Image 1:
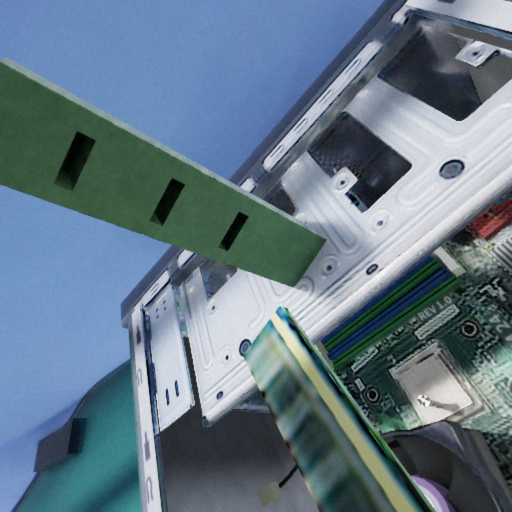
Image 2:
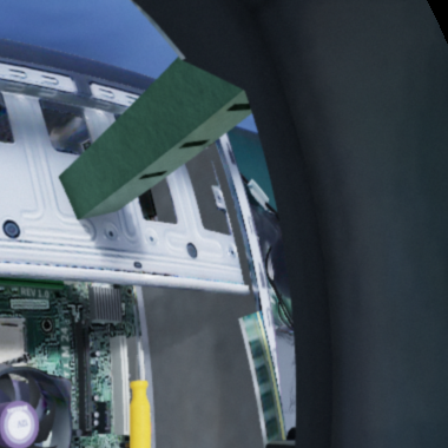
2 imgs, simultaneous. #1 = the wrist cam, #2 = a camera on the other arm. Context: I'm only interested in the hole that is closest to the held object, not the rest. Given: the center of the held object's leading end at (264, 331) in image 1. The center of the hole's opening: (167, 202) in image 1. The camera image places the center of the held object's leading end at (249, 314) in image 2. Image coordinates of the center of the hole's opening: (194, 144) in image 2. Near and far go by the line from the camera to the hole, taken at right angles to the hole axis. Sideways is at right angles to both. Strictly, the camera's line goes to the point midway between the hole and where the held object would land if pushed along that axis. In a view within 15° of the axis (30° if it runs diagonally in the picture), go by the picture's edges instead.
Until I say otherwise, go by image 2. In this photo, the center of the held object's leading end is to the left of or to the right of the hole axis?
Left
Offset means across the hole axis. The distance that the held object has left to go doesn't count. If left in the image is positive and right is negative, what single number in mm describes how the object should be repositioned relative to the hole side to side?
-4.3 mm
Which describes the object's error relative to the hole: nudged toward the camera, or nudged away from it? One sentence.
It's nudged away from the camera.
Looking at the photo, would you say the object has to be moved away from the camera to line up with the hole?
No
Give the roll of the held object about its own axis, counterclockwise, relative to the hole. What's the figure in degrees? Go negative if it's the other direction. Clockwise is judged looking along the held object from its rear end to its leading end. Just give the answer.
-1
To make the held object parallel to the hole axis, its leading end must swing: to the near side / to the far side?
Near side
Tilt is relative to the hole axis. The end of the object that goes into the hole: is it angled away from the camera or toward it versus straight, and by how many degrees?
Away from the camera, 5°
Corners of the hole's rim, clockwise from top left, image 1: (171, 178), (185, 184), (162, 225), (149, 220)
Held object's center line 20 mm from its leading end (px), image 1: (303, 396)
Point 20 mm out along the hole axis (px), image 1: (181, 221)
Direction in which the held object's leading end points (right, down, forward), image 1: [-0.40, -0.52, 0.76]
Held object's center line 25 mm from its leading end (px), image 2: (262, 367)
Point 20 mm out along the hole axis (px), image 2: (211, 182)
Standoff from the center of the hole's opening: 83.1 mm
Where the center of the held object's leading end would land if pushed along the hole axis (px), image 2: (187, 147)
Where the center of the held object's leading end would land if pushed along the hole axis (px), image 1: (172, 210)
